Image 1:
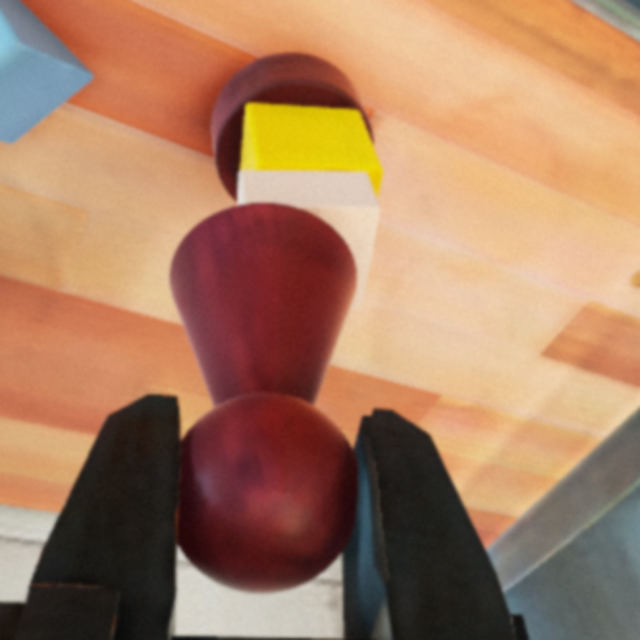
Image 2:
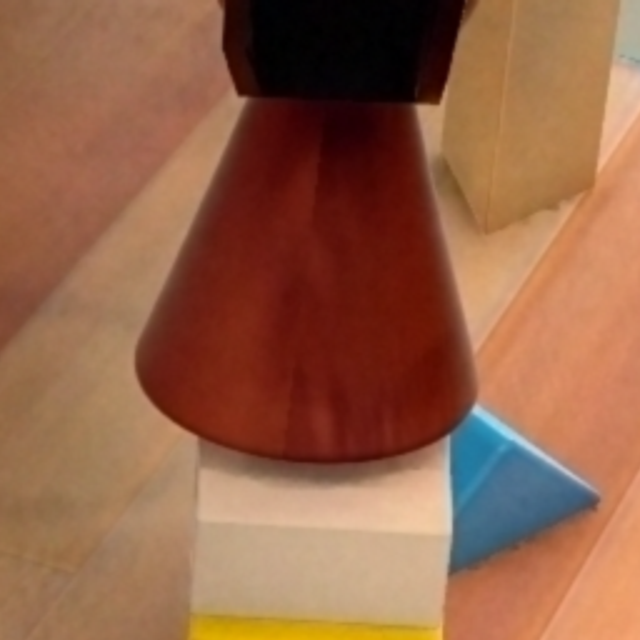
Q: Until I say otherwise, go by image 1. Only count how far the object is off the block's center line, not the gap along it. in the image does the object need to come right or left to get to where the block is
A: right
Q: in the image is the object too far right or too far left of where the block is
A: too far left
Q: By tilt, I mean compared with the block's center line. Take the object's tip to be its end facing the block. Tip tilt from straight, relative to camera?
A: 2° away from the camera.
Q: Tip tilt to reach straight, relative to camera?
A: 2° toward the camera.
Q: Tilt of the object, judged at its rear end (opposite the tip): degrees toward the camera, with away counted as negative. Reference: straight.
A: 2°
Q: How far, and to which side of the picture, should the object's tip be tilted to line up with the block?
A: 6° to the left
